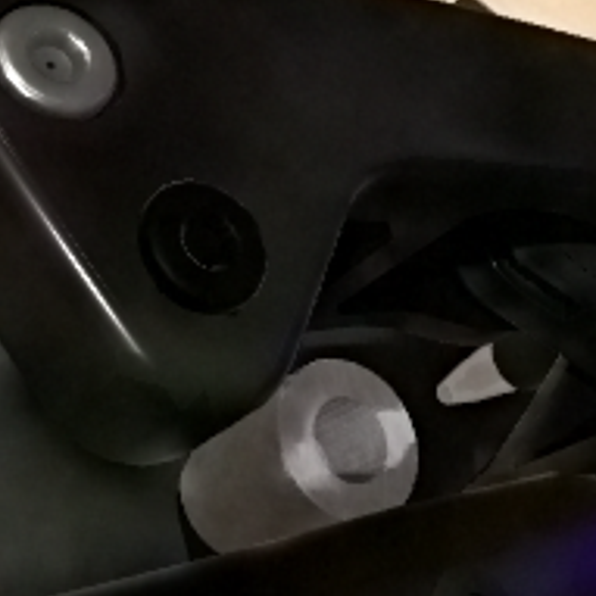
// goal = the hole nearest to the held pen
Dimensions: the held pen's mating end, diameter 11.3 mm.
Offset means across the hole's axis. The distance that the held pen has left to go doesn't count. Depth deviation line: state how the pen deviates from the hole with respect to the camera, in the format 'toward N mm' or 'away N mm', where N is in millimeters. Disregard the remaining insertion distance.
away 3.7 mm
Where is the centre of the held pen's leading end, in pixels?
[444, 394]
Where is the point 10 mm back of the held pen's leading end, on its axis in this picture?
[484, 374]
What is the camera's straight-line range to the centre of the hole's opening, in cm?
18.4 cm
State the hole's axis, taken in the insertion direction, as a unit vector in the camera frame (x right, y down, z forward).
[-0.63, 0.35, 0.69]
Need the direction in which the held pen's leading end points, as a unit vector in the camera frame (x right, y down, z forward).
[-0.64, 0.36, 0.68]
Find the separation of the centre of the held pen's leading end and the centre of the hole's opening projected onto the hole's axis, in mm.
22.9
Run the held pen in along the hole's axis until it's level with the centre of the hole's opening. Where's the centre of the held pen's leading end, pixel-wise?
[364, 432]
